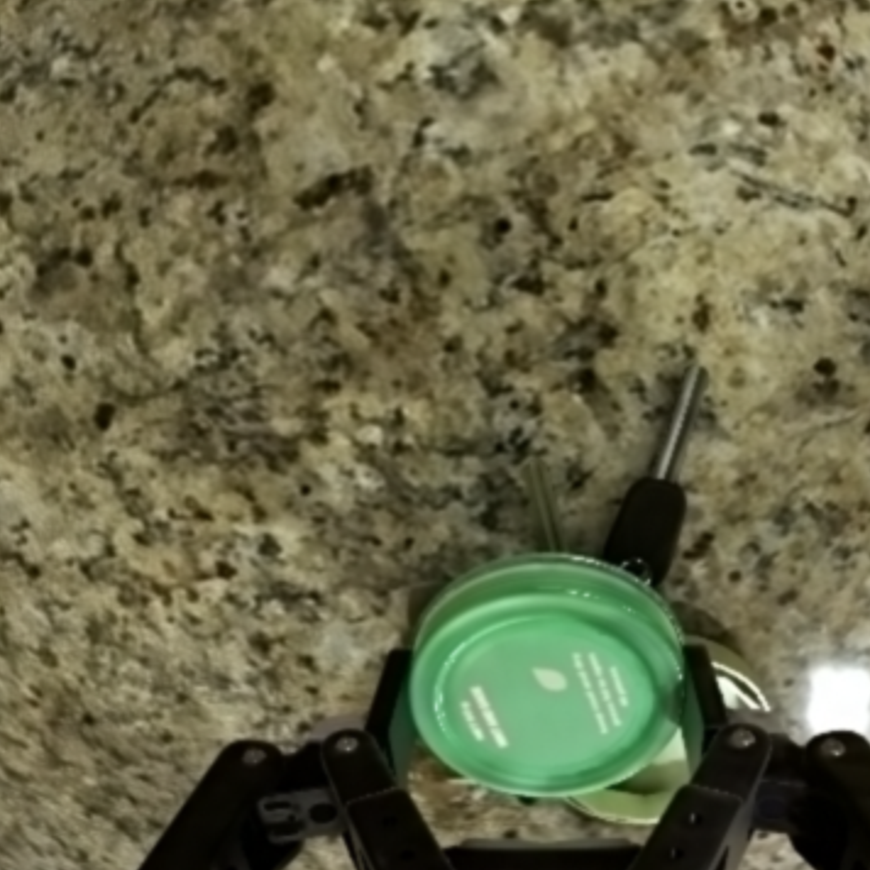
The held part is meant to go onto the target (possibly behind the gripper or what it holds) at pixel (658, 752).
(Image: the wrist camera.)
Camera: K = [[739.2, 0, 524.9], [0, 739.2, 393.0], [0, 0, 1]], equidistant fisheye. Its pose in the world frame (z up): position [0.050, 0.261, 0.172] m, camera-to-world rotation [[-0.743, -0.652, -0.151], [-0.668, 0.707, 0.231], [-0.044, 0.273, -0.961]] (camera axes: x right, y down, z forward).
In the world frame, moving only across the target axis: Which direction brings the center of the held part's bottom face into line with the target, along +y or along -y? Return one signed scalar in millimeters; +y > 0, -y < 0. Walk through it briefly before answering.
Move right ≈ 28.3 mm, along [-0.67, -0.75, 0.00]
Move to the far side ≈ 34.6 mm, along [-0.75, 0.67, 0.00]
y: 28.3 × -0.75 + 34.6 × 0.67 = 2.0 mm
=> 2.0
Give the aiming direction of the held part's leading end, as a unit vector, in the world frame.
[0.02, 0.00, -1.00]
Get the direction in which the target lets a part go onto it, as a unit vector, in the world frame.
[0.00, 0.00, -1.00]
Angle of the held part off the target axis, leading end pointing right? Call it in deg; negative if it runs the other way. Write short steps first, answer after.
Leading end at [547, 671]
10 mm back along its center line: [547, 695]
If it were straight, that would be at [546, 694]
The difference has a component of 0.5 px right
At about 4.02 px/mm, that's 0.5 / 4.02 = 0.1 mm
Its back end leans asin(0.1 / 10) = 1° that way, so its leading end points left
=> -1
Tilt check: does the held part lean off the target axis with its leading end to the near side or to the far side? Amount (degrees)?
near side, 1 degree
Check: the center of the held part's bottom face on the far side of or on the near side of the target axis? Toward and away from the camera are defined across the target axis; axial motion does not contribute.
near side
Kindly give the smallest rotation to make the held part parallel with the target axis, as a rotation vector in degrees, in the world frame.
[0, 1, 0]
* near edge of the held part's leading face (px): [532, 551]
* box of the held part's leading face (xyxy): [408, 551, 685, 766]
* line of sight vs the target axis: 44 degrees
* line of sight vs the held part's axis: 38 degrees
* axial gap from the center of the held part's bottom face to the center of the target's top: 1.4 mm
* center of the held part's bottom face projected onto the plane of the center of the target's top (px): [547, 667]
